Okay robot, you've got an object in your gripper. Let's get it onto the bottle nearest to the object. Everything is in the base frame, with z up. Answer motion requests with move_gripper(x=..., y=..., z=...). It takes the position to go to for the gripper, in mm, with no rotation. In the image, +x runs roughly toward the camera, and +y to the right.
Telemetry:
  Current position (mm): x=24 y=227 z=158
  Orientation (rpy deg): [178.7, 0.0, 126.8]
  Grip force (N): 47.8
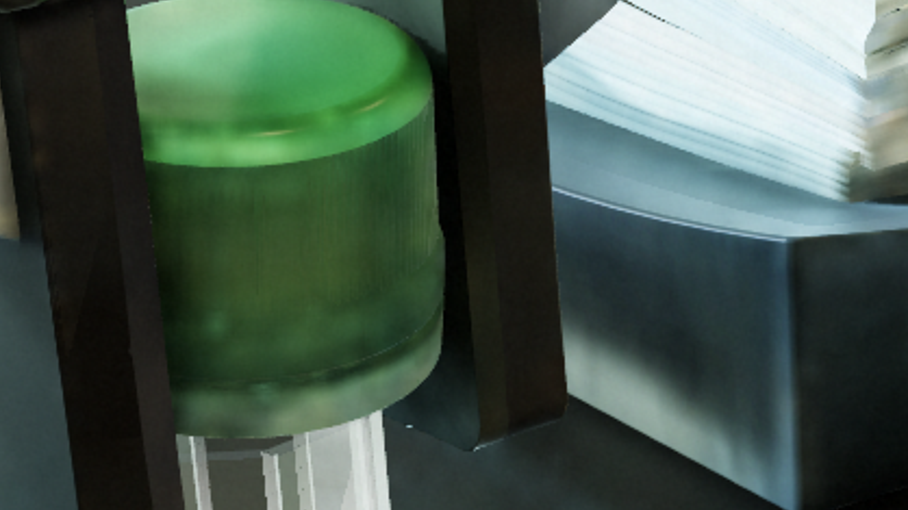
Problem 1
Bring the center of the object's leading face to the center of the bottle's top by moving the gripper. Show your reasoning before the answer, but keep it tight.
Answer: Now at x=24 y=227 z=158
Move by x=-1 y=-2 z=-4
x: 24 - 1 = 23
y: 227 - 2 = 225
z: 158 - 4 = 154
=> move_gripper(x=23, y=225, z=154)
